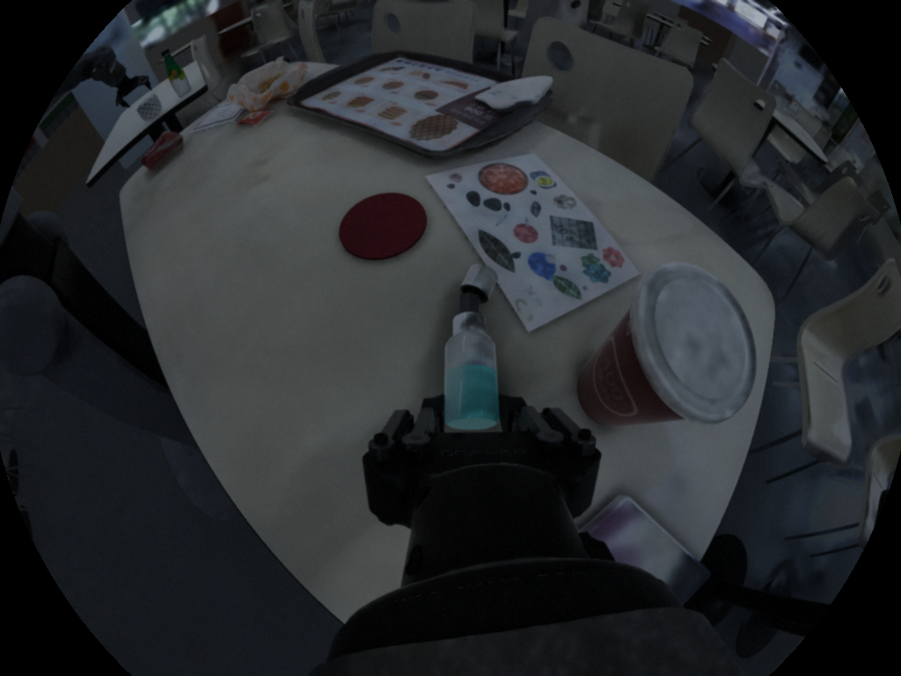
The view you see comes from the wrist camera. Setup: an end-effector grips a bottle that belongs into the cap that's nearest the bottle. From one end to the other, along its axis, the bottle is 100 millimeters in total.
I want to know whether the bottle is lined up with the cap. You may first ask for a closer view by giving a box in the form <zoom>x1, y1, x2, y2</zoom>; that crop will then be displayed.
<zoom>400, 260, 510, 370</zoom>
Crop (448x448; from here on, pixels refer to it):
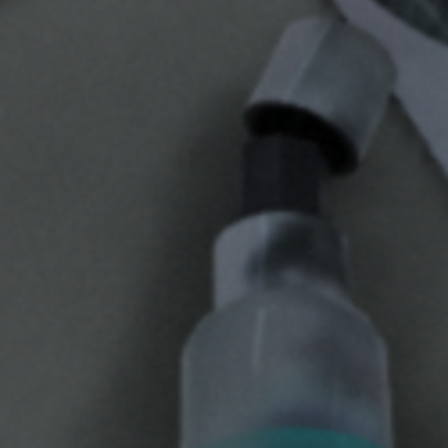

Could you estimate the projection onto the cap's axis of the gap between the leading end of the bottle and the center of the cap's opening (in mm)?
6.9

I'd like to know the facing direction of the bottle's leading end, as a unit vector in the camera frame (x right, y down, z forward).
[0.00, -0.87, 0.49]

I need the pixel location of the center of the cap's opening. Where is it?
[300, 140]

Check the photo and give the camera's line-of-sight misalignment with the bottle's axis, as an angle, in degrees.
54

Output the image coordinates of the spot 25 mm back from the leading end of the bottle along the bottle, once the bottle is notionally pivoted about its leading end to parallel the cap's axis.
[225, 271]

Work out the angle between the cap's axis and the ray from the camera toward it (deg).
62

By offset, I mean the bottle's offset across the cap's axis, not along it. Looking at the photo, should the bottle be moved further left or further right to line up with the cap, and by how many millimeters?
Further right, 1.9 mm

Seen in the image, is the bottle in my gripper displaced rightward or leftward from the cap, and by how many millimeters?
Leftward, 1.9 mm

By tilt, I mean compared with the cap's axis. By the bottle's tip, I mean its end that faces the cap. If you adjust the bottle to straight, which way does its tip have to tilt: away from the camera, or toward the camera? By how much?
Toward the camera, 13 degrees

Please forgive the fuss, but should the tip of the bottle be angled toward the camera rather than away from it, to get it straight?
Yes

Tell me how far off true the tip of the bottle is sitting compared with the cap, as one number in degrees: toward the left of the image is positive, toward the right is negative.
22°

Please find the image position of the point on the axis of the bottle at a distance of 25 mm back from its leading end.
[281, 273]

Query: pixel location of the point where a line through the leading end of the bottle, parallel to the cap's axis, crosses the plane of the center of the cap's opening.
[291, 136]

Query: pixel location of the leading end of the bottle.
[277, 164]

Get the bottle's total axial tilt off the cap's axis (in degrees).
26
